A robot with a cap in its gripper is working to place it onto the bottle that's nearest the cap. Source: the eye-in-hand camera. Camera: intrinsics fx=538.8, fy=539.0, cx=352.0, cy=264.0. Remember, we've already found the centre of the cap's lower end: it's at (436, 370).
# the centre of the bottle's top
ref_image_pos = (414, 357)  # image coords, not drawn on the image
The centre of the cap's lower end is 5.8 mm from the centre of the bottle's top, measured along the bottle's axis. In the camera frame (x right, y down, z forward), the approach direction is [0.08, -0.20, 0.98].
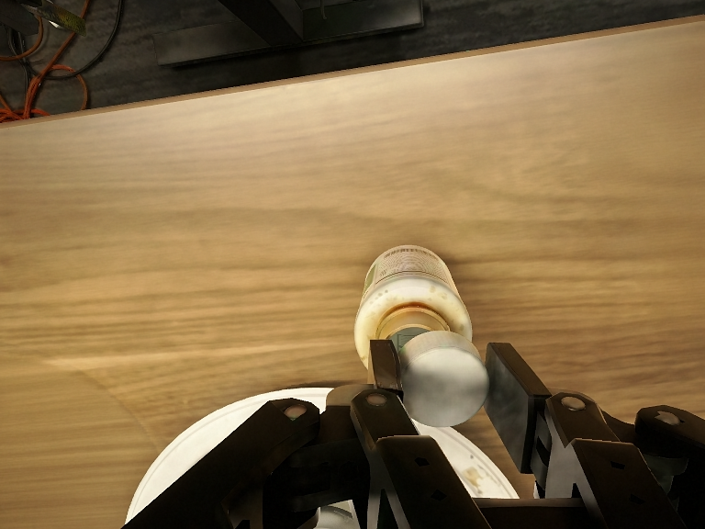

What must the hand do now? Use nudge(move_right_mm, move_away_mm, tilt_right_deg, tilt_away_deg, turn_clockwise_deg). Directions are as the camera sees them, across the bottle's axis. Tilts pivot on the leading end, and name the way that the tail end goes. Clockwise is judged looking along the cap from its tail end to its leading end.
nudge(-6.3, -2.9, -6, -7, 0)
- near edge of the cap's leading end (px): (432, 329)
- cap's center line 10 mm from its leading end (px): (443, 387)
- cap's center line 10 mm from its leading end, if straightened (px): (439, 384)
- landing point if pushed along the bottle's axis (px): (435, 363)
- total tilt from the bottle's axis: 9°
